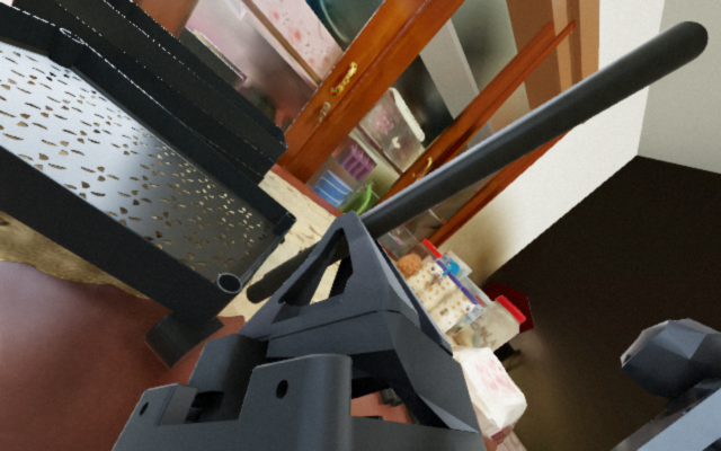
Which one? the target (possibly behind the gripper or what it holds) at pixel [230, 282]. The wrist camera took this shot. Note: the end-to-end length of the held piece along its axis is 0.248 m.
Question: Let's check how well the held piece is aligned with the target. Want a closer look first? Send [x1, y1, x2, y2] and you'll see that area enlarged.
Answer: [180, 230, 300, 350]
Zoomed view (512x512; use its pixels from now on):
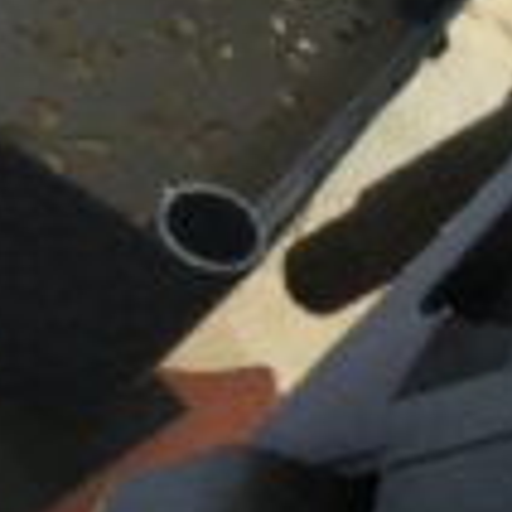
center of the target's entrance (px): (213, 226)
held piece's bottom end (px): (316, 277)
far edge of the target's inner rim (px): (237, 204)
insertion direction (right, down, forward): [-0.69, 0.70, 0.19]
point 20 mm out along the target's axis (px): (288, 142)
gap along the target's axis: 3 mm
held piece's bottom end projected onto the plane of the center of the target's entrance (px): (304, 290)
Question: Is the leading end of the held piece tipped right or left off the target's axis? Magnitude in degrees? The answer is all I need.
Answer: 13° left
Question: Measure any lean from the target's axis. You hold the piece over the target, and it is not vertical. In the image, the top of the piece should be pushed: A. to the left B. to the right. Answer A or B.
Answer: A
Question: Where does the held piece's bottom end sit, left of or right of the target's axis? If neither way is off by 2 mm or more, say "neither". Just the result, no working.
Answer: right
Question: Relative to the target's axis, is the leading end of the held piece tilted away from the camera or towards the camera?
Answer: away
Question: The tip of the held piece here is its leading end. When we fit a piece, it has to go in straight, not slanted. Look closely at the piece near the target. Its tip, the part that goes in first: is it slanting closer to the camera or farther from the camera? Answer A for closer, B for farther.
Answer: B
